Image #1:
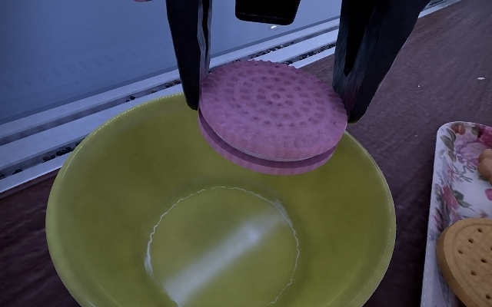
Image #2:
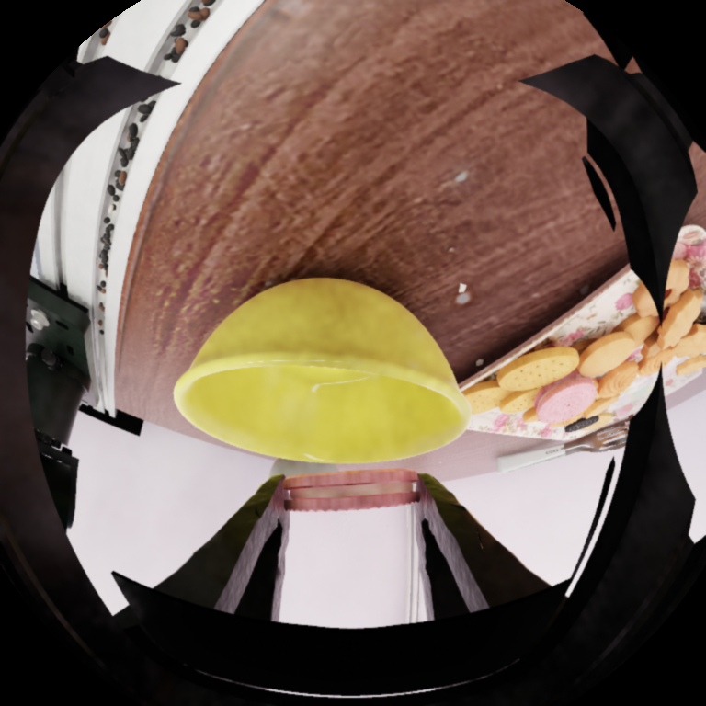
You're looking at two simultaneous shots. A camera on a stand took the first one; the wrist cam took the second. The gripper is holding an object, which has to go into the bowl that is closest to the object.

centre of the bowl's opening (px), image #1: [228, 170]
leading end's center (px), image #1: [268, 124]
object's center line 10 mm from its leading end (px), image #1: [274, 100]
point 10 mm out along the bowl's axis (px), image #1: [229, 149]
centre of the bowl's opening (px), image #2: [320, 436]
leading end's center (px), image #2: [350, 477]
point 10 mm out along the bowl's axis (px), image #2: [318, 461]
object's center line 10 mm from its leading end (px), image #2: [352, 504]
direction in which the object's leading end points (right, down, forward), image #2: [-0.07, -0.86, 0.50]
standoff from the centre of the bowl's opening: 1.70 cm
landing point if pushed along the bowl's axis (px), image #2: [351, 433]
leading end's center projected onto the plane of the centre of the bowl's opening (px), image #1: [262, 160]
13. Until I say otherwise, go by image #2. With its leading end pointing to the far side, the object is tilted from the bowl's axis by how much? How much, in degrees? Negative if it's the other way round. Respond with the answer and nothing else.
-3
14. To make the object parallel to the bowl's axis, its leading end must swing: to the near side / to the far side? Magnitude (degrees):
3 deg to the far side
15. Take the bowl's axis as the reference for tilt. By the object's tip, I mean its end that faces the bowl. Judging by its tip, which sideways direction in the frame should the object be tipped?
Right
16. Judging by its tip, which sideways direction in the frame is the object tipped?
Left
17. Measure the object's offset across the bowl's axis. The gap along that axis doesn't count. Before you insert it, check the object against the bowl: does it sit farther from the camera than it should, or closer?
Closer
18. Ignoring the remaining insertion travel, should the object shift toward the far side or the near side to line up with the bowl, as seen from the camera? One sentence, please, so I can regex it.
It should shift toward the far side.
